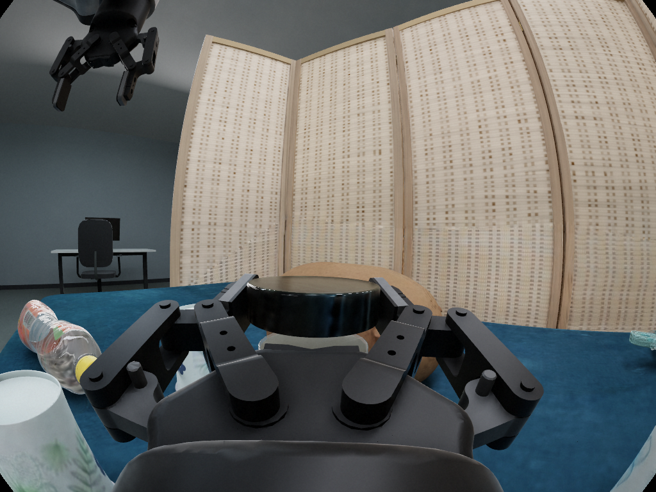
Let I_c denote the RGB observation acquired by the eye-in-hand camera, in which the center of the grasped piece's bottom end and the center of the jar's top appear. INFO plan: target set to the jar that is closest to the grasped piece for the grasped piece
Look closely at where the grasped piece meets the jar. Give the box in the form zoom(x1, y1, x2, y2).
zoom(230, 220, 440, 430)
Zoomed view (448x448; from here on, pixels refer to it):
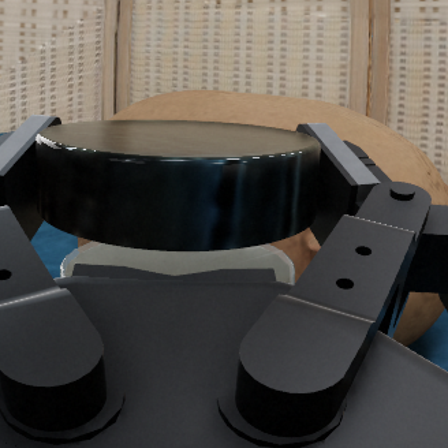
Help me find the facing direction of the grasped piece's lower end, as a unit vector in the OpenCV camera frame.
[-0.03, 1.00, 0.00]
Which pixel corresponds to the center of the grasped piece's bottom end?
[176, 207]
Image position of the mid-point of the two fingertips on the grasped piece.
[178, 152]
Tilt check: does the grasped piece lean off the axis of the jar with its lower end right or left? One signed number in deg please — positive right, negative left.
-1
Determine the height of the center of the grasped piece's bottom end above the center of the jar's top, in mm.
15.6 mm
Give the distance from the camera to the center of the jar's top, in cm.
14.7 cm
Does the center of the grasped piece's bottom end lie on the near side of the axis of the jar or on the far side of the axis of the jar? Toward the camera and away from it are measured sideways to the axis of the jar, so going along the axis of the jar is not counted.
Near side
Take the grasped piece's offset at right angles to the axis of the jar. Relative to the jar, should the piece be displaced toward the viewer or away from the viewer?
Away from the viewer
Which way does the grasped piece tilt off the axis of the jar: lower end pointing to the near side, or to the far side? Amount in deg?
Near side, 1°
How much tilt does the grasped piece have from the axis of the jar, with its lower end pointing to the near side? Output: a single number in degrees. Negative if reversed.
1
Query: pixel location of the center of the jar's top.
[177, 262]
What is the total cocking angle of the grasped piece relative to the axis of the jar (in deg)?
2°
